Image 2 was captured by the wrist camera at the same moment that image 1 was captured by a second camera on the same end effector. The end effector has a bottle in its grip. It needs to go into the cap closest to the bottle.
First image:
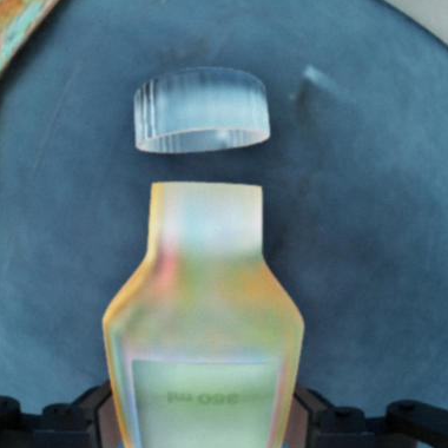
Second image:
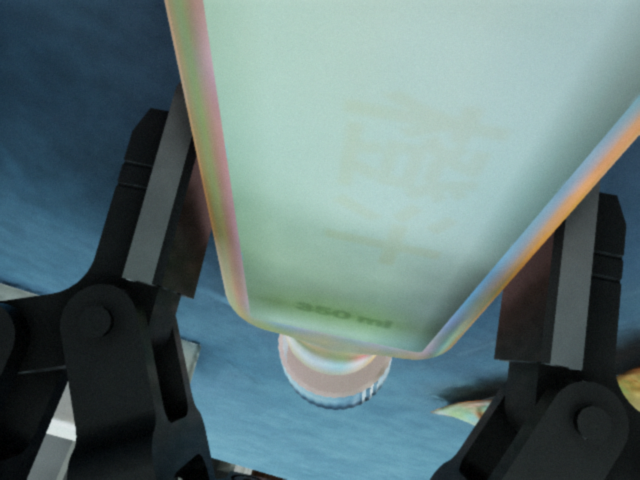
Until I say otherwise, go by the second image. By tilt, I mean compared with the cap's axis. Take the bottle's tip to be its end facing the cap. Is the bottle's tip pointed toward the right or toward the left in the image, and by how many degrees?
Toward the left, 6°
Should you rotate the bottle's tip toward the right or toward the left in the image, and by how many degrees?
Toward the right, 6°
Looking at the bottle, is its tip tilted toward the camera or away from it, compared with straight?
away
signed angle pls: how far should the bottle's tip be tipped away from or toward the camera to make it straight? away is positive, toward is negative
-3°
